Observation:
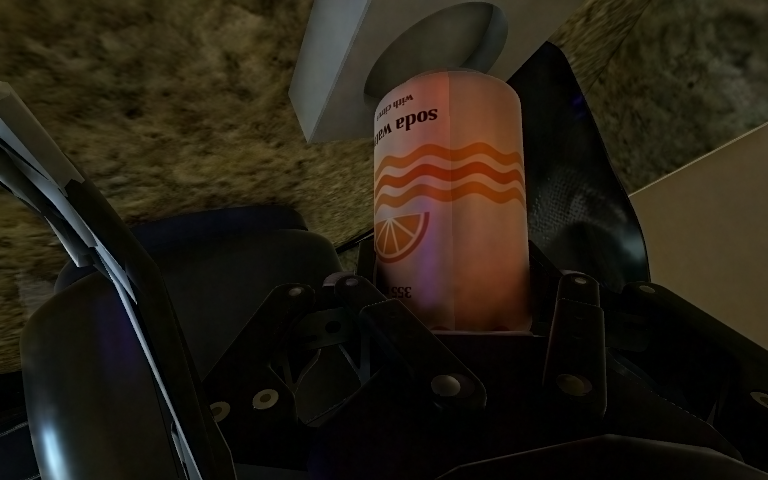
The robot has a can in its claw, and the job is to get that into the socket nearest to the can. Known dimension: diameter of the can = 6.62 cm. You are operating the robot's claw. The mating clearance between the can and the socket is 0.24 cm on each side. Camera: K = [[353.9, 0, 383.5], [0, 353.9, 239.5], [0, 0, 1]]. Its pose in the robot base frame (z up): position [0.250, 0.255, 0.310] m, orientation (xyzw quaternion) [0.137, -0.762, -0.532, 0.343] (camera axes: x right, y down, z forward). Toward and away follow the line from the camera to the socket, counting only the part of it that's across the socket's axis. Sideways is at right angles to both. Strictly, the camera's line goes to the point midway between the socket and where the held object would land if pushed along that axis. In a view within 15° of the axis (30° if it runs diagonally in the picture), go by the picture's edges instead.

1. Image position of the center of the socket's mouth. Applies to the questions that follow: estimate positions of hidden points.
[434, 72]
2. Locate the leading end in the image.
[444, 96]
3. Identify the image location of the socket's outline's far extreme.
[450, 103]
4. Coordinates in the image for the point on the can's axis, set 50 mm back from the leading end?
[447, 199]
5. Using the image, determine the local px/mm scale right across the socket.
2.3
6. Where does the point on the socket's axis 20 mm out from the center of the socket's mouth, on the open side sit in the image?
[452, 108]
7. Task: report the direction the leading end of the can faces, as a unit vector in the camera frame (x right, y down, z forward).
[0.00, -0.99, 0.13]
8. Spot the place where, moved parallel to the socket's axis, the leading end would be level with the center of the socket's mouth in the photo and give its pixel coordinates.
[435, 78]
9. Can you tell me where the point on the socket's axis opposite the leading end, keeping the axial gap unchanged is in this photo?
[443, 90]
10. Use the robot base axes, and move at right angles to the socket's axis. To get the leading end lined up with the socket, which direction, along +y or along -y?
-y
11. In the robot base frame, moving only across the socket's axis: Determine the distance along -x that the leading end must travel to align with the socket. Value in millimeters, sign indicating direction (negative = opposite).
-4.1
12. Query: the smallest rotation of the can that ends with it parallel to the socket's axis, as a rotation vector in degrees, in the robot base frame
[18, -14, 0]
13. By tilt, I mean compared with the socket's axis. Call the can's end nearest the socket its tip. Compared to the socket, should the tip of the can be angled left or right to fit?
Left.
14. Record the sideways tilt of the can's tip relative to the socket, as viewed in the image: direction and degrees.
Right, 22°
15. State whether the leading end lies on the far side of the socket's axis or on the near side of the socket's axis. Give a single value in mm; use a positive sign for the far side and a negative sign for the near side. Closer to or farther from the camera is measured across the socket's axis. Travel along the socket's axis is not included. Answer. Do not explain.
5.1
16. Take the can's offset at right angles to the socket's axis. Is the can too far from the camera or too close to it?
Too far from the camera, by 5.1 mm.
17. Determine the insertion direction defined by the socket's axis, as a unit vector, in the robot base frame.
[0.00, 0.00, -1.00]
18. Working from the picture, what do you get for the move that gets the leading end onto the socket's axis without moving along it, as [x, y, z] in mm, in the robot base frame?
[4.1, -3.1, 0.0]
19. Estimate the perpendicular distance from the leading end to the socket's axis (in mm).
5.2 mm
